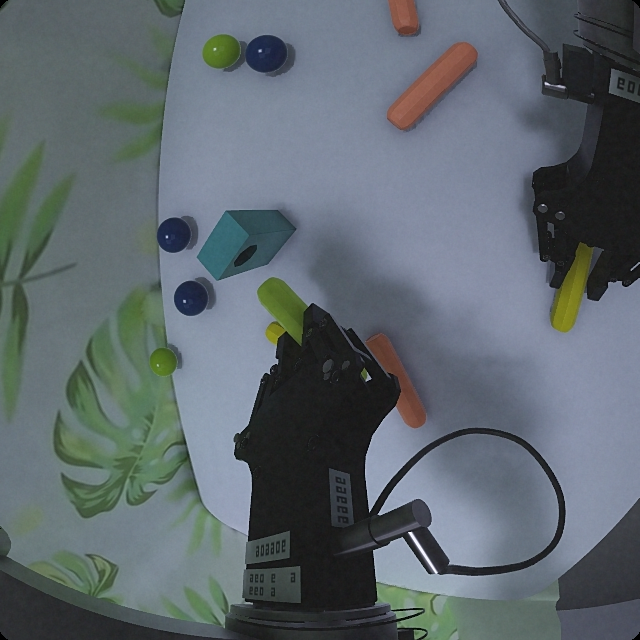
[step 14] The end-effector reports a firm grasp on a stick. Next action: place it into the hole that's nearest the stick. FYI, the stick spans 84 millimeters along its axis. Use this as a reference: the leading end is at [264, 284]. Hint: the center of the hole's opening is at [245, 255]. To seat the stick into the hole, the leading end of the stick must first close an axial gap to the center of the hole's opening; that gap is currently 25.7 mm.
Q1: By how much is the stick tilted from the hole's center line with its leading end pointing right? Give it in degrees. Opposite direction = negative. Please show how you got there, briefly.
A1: Leading end at [264, 284]
30 mm back along its center line: [298, 319]
If it were straight, that would be at [297, 320]
The difference has a component of 0.5 px right
At about 1.65 px/mm, that's 0.5 / 1.65 = 0.3 mm
Its rear end leans asin(0.3 / 30) = 1° that way, so its leading end points left
=> -1

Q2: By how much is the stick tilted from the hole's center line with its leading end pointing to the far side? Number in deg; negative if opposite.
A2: 0

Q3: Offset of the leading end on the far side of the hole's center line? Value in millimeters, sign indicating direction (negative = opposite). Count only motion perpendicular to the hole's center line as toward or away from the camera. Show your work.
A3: Leading end at [264, 284], hole at [245, 255]
Gap along the axis ≈ 25.7 mm
Pushed straight in, it lands at [238, 255]
Its miss has a component of 4.9 px to the near side
Scale that way ≈ 0.52 px/mm
Offset = 4.9 / 0.52 = 9.4 mm
=> -9.4
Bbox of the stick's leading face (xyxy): [255, 275, 273, 293]
